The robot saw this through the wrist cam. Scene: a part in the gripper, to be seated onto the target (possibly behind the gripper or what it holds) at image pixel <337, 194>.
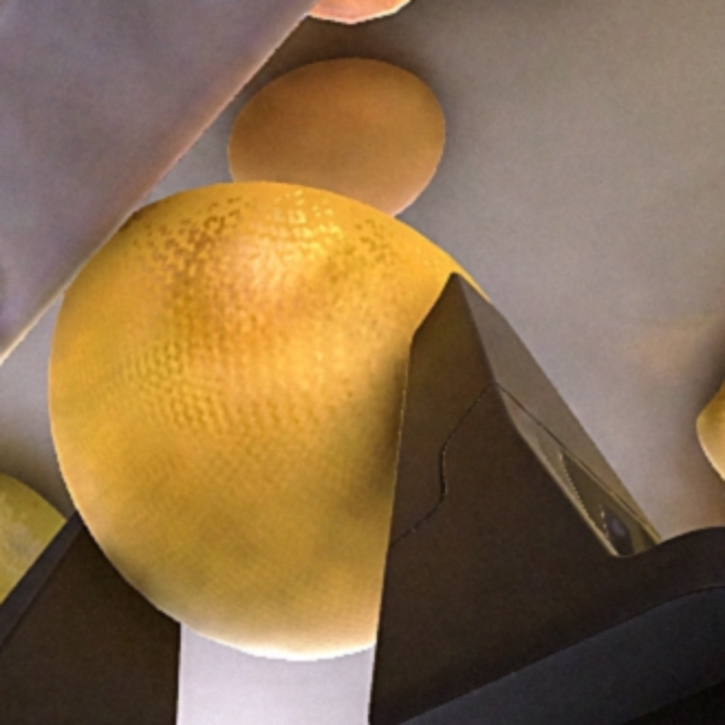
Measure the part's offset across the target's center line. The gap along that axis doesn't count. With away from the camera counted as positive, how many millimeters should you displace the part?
-3.6 mm

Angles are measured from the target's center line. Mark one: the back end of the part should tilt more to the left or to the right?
right

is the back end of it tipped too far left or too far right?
left

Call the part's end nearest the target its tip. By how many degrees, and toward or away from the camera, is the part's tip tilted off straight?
6 degrees, away from the camera.

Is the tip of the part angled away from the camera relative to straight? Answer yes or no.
yes

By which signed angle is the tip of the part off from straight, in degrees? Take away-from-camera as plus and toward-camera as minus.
+6°

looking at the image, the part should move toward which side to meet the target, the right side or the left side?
the right side

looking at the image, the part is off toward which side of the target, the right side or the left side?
the left side

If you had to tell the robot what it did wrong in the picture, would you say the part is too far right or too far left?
I'd say it's too far left.
